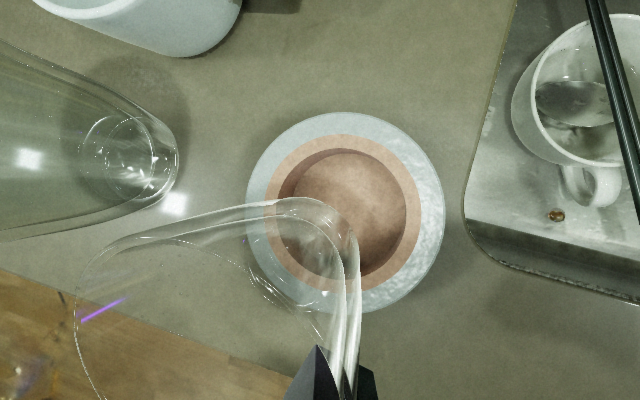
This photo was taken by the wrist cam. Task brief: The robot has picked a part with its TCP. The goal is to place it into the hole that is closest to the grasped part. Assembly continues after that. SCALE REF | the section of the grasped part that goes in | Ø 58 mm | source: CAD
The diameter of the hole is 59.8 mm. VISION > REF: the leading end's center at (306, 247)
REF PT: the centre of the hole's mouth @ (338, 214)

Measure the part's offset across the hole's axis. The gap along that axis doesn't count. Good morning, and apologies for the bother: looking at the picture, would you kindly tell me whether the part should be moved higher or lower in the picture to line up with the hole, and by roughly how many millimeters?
Higher, by 14 mm
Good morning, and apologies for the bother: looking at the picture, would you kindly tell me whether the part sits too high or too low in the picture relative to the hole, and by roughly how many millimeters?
Too low, by 14 mm
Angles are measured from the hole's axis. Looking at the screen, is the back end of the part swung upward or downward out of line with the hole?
downward
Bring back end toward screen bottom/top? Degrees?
Toward screen top, 16°
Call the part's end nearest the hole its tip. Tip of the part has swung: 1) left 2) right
2
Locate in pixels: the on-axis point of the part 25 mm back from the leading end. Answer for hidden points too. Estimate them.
(282, 276)
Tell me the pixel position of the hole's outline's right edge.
(406, 215)
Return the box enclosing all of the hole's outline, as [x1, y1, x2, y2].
[276, 148, 406, 279]
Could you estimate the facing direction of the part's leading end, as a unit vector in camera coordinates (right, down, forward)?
[0.32, -0.31, 0.90]
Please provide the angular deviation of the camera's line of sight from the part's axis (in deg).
34
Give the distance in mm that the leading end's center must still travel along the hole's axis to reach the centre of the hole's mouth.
Can't tell exactly from nearly end-on: about 5 to 22 mm. A side view would settle it.
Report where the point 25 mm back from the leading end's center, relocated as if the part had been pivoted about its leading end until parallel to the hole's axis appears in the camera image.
(289, 258)
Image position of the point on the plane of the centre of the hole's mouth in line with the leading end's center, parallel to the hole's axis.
(312, 243)
